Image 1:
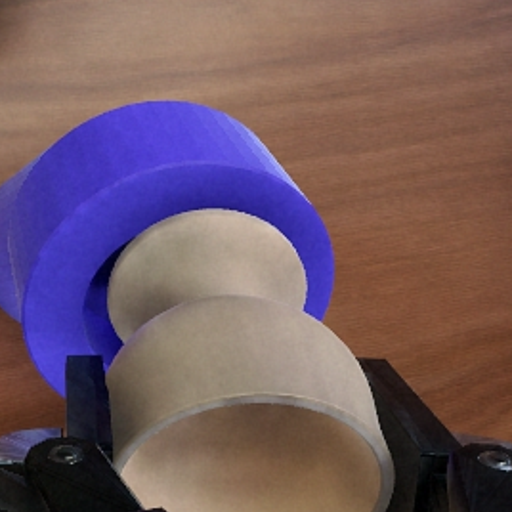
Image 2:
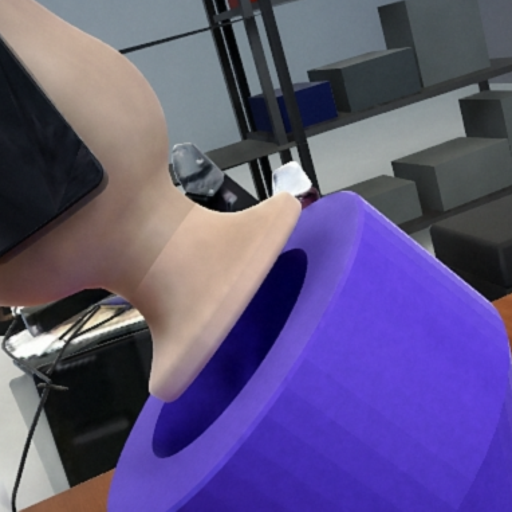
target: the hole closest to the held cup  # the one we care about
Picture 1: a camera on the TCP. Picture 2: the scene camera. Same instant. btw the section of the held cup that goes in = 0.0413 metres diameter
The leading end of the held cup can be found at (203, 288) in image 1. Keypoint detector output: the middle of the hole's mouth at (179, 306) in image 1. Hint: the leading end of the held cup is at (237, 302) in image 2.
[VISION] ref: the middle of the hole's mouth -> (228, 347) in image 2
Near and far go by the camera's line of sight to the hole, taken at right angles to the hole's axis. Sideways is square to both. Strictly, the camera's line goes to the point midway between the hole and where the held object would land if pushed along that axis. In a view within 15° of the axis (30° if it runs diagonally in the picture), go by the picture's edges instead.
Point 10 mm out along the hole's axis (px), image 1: (191, 333)
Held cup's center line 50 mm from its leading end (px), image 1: (238, 463)
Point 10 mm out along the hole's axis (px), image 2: (182, 314)
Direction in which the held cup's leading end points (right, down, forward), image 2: [0.82, 0.56, 0.07]
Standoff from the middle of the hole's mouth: 4.3 mm
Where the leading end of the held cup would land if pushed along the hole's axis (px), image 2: (256, 316)
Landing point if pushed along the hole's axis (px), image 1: (198, 278)
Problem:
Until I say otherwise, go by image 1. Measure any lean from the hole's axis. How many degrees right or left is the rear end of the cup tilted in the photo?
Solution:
9° left.
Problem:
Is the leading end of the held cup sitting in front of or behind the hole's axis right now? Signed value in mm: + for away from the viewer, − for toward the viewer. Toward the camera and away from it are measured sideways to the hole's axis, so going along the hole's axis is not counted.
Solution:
-5.0
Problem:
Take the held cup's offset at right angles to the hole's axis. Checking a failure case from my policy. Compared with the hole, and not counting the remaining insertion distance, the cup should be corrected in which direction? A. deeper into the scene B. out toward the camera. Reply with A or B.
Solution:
A
